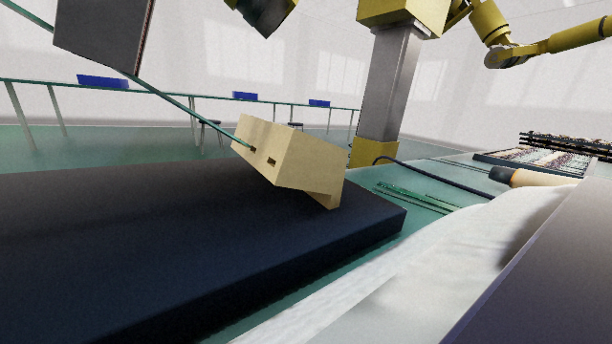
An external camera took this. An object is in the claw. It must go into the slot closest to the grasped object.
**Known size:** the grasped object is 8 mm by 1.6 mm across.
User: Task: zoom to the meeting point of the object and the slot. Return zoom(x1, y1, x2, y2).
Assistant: zoom(180, 100, 280, 200)
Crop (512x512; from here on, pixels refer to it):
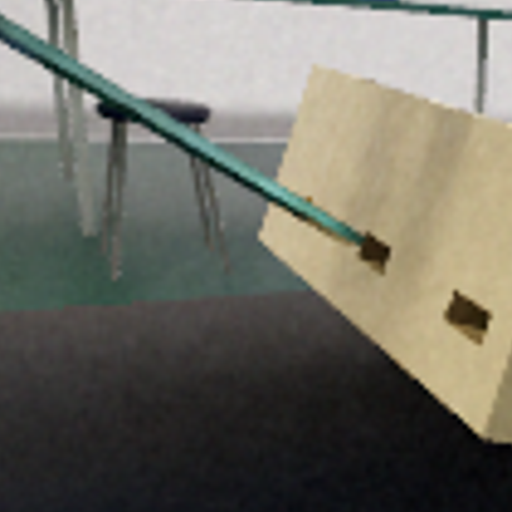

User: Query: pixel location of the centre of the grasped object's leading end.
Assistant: (353, 240)

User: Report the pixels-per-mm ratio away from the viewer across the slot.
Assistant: 2.9

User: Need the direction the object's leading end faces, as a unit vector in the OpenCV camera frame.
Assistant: [0.65, 0.42, 0.63]

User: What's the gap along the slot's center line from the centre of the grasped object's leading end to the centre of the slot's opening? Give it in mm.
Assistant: 2.8 mm

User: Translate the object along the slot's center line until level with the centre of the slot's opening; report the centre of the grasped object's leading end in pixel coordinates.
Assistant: (371, 245)

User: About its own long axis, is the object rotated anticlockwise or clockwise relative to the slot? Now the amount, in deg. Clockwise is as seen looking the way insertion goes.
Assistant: Hard to tell from this view: probably between 15.0° clockwise and 24.0° anticlockwise. A closer look or another angle would help.

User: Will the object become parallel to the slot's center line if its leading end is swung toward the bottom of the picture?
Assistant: No

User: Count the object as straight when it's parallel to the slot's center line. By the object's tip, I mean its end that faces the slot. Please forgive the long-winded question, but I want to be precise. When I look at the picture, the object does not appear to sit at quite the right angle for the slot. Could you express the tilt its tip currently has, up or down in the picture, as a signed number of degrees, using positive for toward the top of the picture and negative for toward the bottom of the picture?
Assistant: -14.6°
